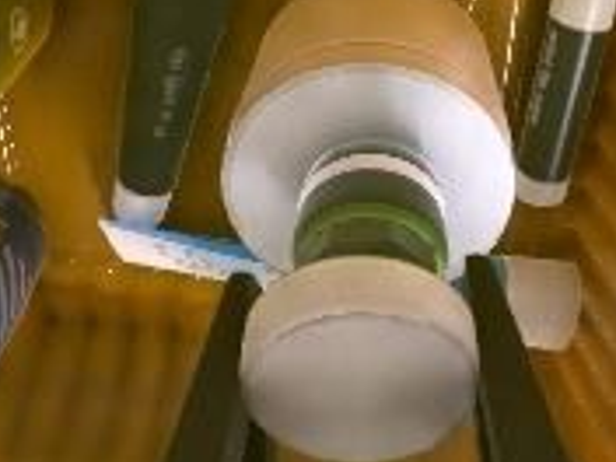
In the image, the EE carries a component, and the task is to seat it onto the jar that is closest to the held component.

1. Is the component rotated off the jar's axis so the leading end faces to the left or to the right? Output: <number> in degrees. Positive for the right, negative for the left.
-2
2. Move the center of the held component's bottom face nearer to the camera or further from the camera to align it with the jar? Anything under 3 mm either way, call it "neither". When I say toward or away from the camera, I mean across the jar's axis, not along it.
further
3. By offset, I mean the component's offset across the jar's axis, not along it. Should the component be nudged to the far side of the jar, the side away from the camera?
Yes
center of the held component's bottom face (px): x=360, y=344
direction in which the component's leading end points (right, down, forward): [0.04, -0.43, 0.90]
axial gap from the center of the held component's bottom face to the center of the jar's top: 28.2 mm
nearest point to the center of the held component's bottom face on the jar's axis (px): x=360, y=419
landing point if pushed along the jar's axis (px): x=368, y=222
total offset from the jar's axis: 16.5 mm
